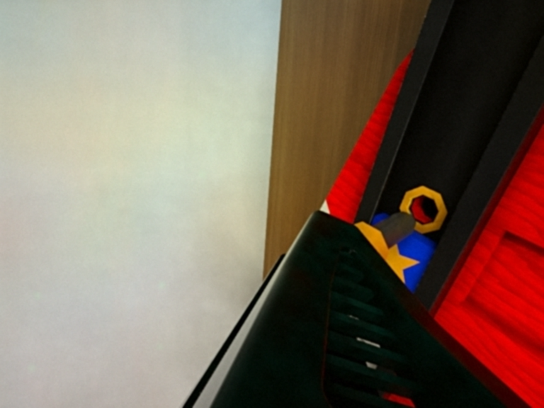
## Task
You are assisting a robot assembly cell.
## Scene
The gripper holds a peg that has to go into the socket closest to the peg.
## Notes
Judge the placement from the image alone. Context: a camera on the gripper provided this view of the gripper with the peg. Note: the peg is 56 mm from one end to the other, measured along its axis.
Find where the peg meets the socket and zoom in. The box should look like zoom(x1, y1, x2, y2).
zoom(340, 160, 450, 270)
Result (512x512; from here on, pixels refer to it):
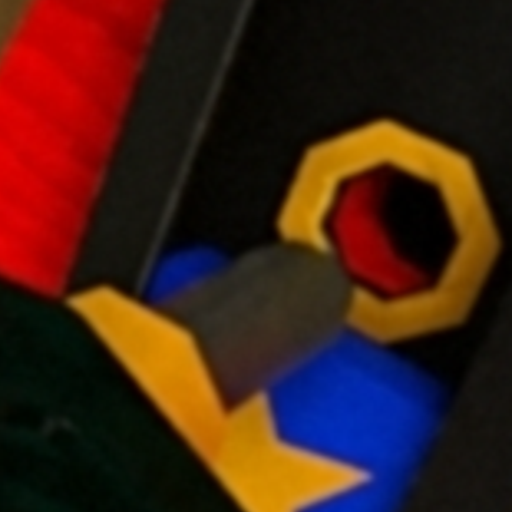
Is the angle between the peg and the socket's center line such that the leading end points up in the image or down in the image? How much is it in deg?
up, 8 deg
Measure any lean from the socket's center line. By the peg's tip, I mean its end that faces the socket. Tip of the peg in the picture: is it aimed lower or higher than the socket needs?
higher
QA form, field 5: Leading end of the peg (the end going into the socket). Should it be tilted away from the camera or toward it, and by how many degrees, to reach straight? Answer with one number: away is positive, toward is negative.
-2°
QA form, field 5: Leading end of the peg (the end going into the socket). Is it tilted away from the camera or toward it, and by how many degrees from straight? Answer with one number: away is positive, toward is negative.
2°
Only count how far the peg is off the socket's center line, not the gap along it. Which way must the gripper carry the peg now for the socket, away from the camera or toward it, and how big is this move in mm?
Toward the camera, 2.3 mm.
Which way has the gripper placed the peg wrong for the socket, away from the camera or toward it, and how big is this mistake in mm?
Away from the camera, 2.3 mm.
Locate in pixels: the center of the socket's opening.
(383, 233)
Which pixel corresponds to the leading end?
(310, 285)
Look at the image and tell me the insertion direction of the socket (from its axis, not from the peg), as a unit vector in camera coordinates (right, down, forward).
[0.79, -0.12, 0.60]
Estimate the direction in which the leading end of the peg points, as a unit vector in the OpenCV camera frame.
[0.73, -0.24, 0.64]
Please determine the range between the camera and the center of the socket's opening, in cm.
14.2 cm
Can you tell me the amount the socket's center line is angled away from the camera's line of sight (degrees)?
29 deg
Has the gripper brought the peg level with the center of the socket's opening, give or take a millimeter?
no
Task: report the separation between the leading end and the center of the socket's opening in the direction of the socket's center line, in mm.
9.5 mm
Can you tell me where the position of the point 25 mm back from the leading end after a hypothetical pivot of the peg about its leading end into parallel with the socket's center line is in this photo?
(128, 338)
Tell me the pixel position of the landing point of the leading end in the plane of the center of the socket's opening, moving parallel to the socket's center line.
(369, 268)
